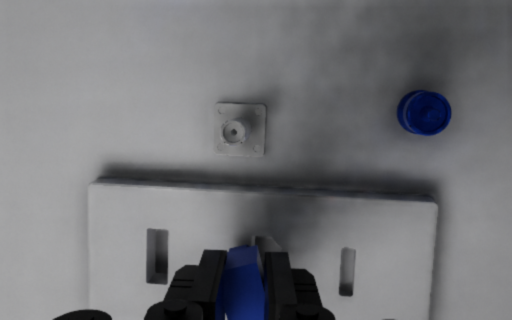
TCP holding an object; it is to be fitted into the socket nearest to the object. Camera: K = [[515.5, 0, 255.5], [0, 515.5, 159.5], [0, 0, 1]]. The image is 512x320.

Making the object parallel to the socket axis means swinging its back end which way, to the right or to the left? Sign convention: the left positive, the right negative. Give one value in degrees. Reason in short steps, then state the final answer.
Leading end at x=247, y=268
20 mm back along its center line: x=245, y=292
If it were straight, that would be at x=238, y=291
The difference has a component of 6.8 px to the right
At about 3.4 px/mm, that's 6.8 / 3.4 = 2.0 mm
Its back end leans asin(2.0 / 20) = 6° that way, so its leading end points to the left
So: 6
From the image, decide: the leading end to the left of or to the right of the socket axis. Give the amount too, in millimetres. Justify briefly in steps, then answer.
Leading end at x=247, y=268, socket at x=265, y=263
Gap along the axis ≈ 2.2 mm
Pushed straight in, it lands at x=247, y=266
Its miss has a component of 16.3 px to the left
Scale that way ≈ 2.98 px/mm
Offset = 16.3 / 2.98 = 5.5 mm
So: Left, 5.5 mm
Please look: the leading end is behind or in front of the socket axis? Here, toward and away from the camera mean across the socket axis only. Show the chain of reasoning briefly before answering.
Leading end at x=247, y=268, socket at x=265, y=263
Gap along the axis ≈ 2.2 mm
Pushed straight in, it lands at x=247, y=266
Its miss has a component of 8.4 px away from the viewer
Scale that way ≈ 2.85 px/mm
Offset = 8.4 / 2.85 = 2.9 mm
So: Behind
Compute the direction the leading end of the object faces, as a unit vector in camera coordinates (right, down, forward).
[0.01, -0.14, 0.99]
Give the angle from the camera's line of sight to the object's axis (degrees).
20°
